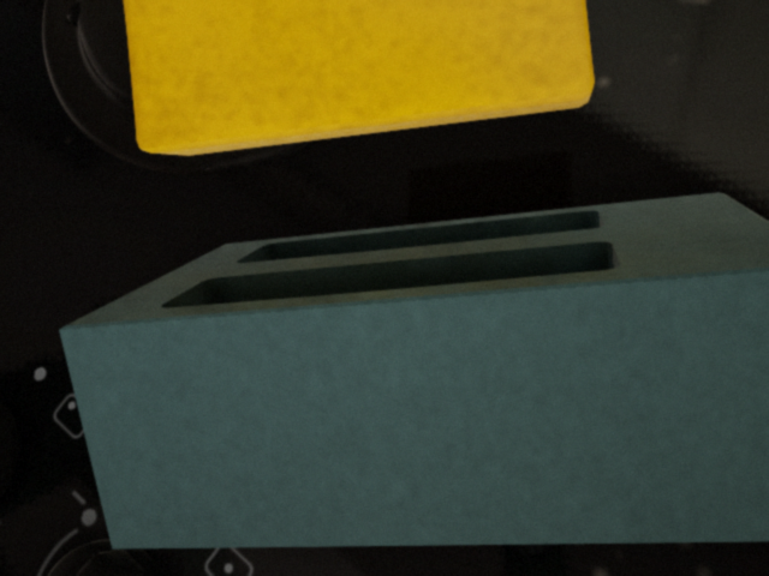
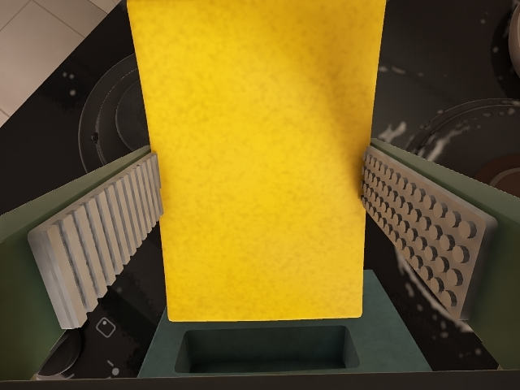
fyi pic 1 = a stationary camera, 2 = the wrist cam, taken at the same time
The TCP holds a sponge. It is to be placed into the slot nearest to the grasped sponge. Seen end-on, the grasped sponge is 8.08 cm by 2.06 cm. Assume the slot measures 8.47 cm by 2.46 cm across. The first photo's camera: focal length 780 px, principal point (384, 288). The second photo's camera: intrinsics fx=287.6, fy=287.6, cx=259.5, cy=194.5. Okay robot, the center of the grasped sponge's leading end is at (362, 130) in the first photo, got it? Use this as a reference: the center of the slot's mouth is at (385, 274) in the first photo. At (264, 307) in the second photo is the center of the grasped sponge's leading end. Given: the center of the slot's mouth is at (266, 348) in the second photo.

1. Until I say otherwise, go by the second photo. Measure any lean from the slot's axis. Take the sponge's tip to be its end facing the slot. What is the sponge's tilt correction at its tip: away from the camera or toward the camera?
The tip needs 7° away from the camera.
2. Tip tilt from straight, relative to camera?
7° toward the camera.
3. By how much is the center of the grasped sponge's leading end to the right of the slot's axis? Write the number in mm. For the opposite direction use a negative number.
-0.1
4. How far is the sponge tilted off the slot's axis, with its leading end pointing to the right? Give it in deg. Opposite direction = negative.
-1
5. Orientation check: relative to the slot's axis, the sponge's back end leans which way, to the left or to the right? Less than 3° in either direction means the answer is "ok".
ok
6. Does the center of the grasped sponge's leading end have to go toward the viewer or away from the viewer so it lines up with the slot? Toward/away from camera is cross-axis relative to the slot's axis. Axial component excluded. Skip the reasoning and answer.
away
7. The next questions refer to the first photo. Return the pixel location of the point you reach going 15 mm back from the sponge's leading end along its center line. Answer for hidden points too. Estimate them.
(353, 45)
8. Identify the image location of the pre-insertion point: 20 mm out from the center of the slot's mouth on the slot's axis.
(370, 170)
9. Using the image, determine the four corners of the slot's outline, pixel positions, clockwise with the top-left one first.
(153, 310), (207, 278), (610, 240), (622, 269)
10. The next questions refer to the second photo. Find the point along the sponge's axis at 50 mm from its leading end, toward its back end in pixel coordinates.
(261, 198)
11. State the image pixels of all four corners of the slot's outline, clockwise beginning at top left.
(185, 330), (346, 325), (362, 369), (172, 375)
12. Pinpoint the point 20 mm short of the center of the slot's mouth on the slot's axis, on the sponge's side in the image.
(265, 316)
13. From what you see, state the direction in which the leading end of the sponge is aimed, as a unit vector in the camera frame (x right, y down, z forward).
[0.03, 0.97, 0.26]
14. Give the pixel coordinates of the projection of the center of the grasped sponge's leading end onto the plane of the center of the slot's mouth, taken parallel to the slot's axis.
(266, 351)
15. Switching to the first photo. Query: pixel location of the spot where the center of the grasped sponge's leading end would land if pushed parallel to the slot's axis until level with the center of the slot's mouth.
(383, 277)
